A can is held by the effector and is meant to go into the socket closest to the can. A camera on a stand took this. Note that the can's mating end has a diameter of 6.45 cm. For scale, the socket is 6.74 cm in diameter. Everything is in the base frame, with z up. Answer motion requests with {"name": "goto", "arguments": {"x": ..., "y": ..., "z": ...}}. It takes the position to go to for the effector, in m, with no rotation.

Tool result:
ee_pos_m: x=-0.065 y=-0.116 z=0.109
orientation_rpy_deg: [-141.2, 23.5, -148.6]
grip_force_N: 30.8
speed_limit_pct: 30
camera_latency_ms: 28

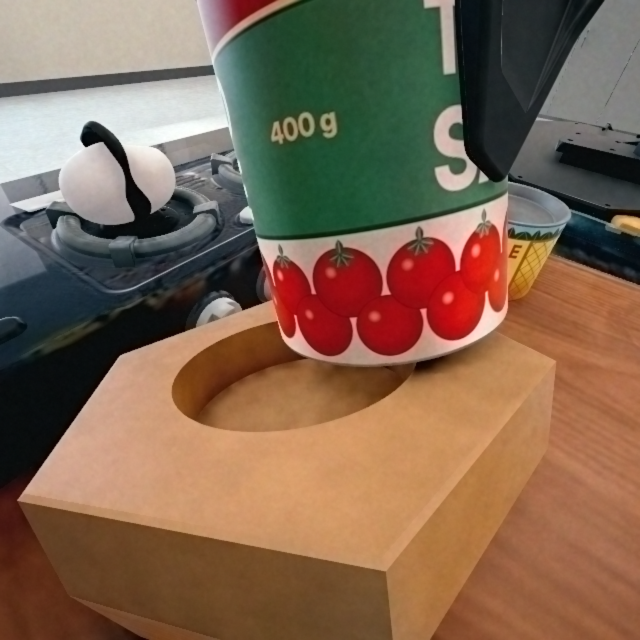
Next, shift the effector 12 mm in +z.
{"name": "goto", "arguments": {"x": -0.065, "y": -0.116, "z": 0.121}}
